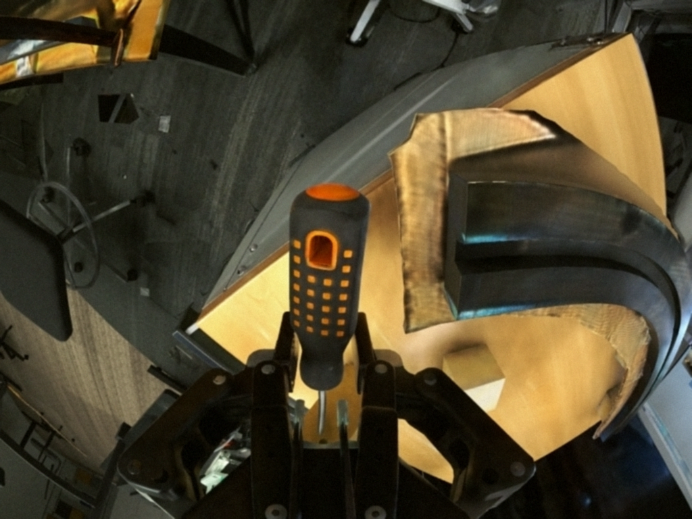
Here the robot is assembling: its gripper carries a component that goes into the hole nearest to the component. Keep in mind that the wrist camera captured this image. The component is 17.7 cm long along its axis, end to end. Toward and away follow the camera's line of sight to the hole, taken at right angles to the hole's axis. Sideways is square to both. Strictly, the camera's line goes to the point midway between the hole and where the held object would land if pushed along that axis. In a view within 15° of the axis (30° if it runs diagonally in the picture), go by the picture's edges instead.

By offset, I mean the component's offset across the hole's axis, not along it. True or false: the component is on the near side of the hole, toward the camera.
False

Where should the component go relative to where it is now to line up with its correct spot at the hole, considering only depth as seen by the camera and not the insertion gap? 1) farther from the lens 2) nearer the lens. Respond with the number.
2

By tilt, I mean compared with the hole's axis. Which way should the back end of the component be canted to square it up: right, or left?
It should be canted left.

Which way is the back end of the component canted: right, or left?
It's canted right.
